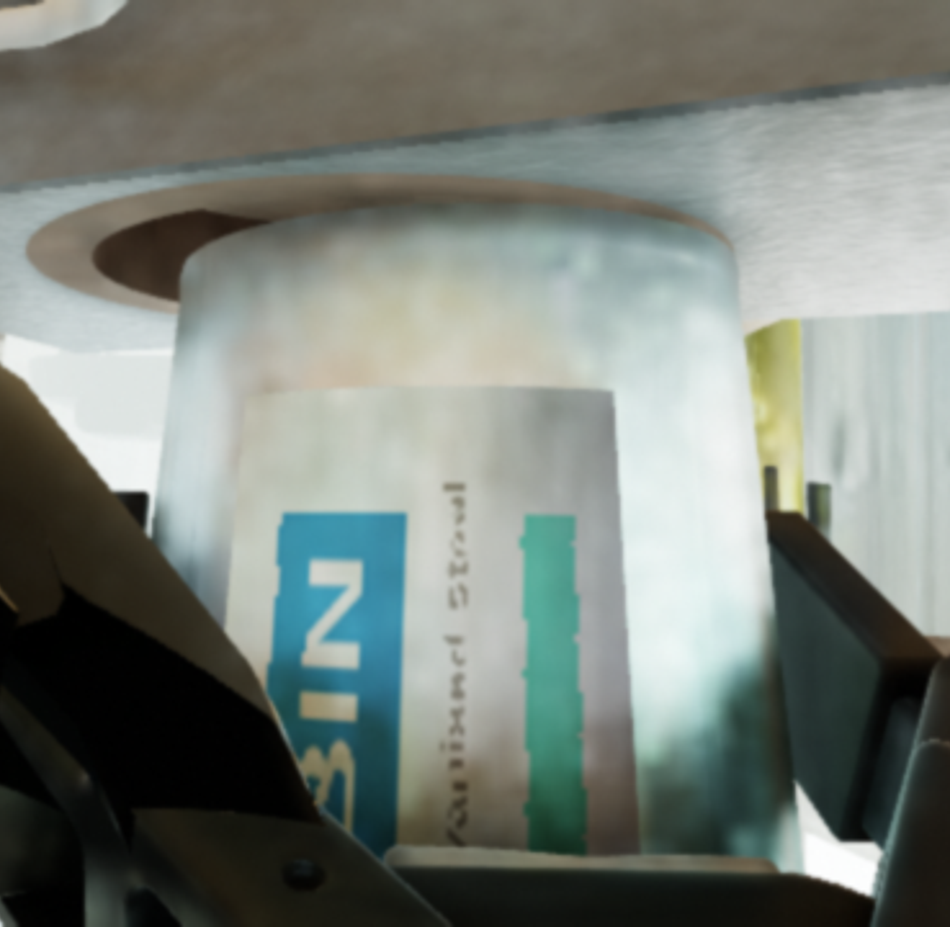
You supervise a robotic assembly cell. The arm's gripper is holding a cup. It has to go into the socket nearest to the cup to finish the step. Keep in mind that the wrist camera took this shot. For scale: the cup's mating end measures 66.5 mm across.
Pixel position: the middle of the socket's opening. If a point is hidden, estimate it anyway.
(370, 271)

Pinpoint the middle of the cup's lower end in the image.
(450, 276)

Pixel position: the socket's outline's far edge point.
(376, 321)

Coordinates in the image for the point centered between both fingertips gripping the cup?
(424, 542)

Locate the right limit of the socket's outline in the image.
(657, 271)

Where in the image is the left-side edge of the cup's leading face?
(183, 278)

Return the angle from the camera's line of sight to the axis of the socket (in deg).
78°

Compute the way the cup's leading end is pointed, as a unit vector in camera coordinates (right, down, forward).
[0.02, -1.00, 0.08]

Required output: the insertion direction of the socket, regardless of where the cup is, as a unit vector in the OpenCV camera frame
[0.03, -1.00, 0.07]

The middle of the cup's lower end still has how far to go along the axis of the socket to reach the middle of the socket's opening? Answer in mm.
0.7 mm

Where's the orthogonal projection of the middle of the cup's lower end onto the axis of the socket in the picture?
(370, 277)

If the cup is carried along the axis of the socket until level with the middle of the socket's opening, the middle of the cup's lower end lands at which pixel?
(450, 270)

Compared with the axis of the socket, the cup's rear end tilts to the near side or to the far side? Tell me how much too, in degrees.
Near side, 1°
